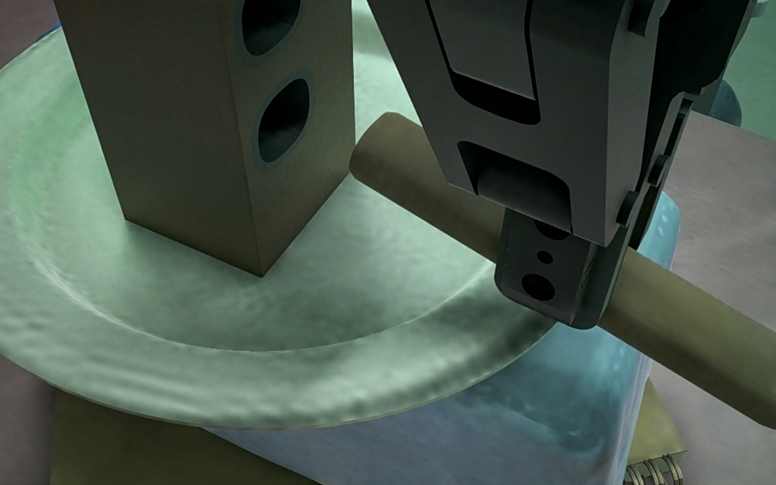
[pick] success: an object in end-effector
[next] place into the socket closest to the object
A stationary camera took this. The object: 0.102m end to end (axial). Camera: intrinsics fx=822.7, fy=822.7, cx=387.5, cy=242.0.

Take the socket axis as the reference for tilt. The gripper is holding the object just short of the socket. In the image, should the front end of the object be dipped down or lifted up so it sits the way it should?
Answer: down
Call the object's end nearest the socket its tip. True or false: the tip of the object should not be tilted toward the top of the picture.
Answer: True
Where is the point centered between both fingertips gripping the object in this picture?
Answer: [576, 241]
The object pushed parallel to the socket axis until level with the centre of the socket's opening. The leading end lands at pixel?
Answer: [284, 111]
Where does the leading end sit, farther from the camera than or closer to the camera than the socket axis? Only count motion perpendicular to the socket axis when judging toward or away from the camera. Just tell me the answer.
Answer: closer
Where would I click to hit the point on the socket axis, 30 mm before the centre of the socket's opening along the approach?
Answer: [400, 161]
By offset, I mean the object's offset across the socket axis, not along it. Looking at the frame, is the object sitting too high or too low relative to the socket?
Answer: Too high
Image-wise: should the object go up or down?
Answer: Down
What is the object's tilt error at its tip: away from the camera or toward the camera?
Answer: The tip is off by 5° toward the camera.
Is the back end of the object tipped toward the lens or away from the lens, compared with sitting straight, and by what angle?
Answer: Away from the lens, 5°
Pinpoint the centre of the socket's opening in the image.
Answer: [284, 120]
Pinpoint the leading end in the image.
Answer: [369, 141]
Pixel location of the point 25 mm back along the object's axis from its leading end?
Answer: [466, 198]
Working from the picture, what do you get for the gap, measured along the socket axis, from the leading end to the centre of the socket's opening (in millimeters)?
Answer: 22.1
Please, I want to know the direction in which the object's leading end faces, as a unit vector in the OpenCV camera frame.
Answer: [-0.83, -0.52, 0.20]
